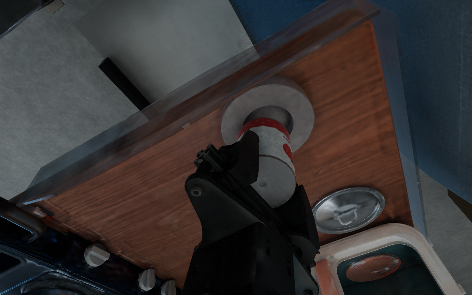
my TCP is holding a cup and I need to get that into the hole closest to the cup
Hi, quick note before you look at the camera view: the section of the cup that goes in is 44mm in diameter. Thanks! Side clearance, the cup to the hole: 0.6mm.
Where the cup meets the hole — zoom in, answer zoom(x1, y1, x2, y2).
zoom(180, 40, 340, 200)
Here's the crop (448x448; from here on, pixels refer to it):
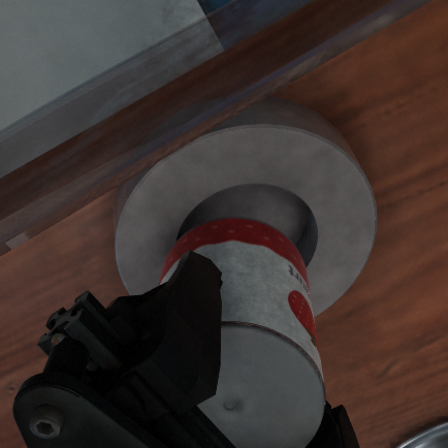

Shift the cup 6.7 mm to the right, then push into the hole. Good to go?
Not yet. Tilt the cup's tail end 7.2° to the right and 11.6° away from the viewer, pivoting on its leading end. Then make that move, and push it straight in.
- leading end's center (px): [233, 281]
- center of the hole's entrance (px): [246, 245]
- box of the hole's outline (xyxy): [175, 183, 317, 300]
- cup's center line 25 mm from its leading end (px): [232, 325]
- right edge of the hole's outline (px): [317, 226]
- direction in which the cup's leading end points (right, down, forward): [0.10, -0.51, 0.86]

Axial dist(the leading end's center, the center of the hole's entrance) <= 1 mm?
no
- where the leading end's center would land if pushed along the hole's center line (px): [226, 252]
